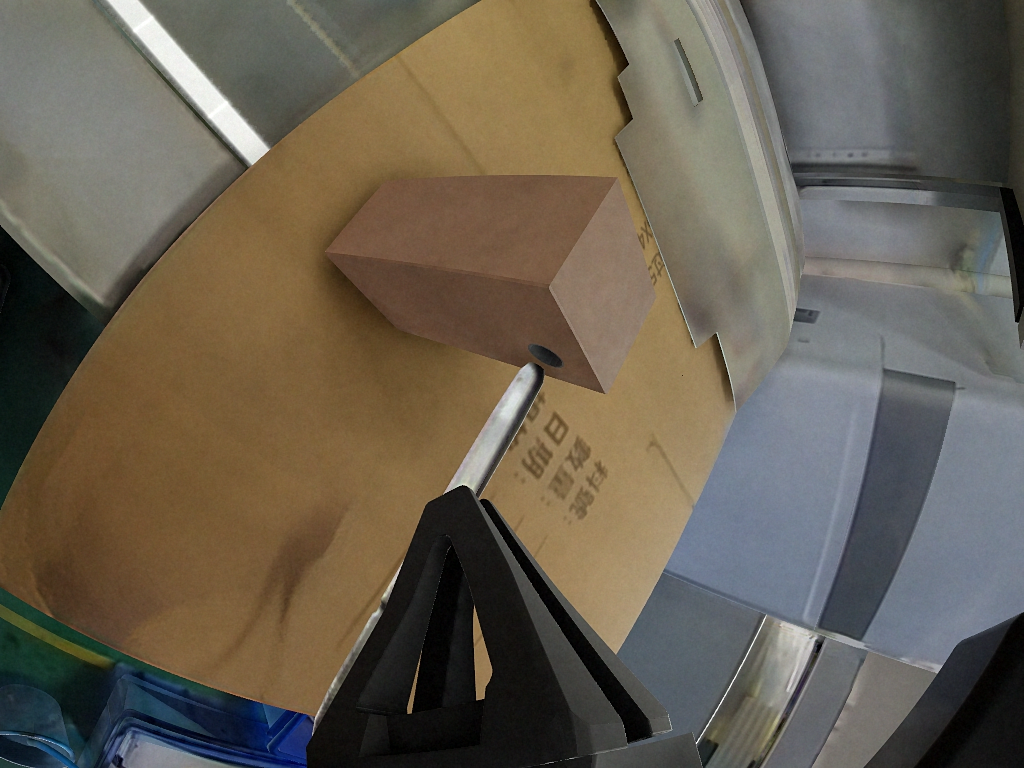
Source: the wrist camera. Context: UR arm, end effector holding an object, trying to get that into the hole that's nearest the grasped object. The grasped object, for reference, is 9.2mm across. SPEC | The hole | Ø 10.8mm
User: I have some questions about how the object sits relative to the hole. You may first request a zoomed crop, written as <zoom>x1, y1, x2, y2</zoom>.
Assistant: <zoom>470, 300, 610, 440</zoom>
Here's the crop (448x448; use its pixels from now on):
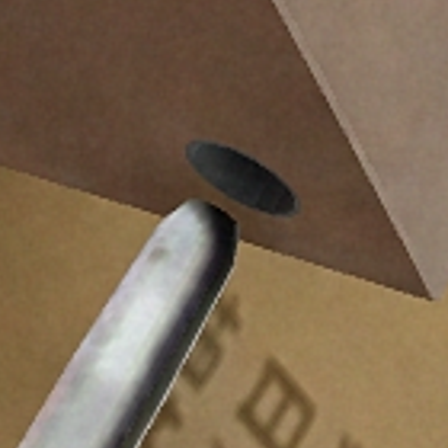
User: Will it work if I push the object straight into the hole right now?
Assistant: Not yet. Shift the object 1 mm right and 7 mm toward the camera. Then push it straight in.
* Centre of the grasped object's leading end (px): [215, 213]
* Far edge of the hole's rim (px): [231, 197]
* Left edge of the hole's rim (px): [190, 149]
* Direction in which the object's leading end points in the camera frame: [0.49, -0.82, 0.30]
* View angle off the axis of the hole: 69°
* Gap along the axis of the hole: 2 mm
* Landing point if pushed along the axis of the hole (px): [222, 200]
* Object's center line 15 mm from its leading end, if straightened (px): [137, 344]
